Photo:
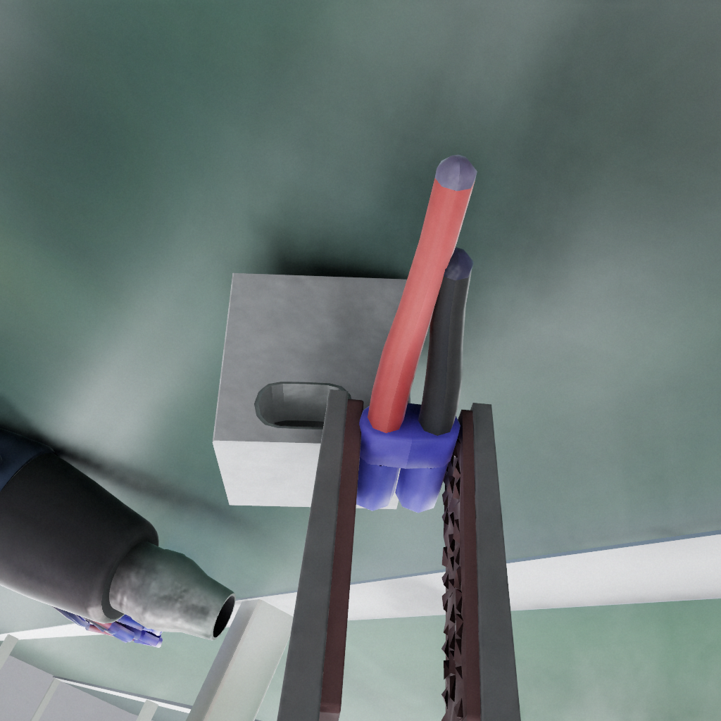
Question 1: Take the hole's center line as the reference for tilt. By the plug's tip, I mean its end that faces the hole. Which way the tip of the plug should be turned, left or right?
It should be turned to the right.
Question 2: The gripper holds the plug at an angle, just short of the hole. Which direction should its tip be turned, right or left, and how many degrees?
Right, 1.7 degrees
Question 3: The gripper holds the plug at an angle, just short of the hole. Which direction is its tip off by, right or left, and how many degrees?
Left, 1.7 degrees
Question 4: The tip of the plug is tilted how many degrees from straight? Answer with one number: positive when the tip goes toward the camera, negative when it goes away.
+11.7°
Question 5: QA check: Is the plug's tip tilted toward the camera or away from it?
The tip is tilted 11.7° toward the camera.
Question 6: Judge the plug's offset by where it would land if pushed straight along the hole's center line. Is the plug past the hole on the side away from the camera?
No
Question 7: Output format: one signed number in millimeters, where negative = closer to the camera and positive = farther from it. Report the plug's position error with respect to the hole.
-19.6
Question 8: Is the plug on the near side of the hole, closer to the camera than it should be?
Yes
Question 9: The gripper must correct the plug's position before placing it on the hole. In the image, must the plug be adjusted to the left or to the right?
To the left
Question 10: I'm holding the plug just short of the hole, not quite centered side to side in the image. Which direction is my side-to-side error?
Rightward.
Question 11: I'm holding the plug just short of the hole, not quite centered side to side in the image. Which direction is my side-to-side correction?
Leftward.
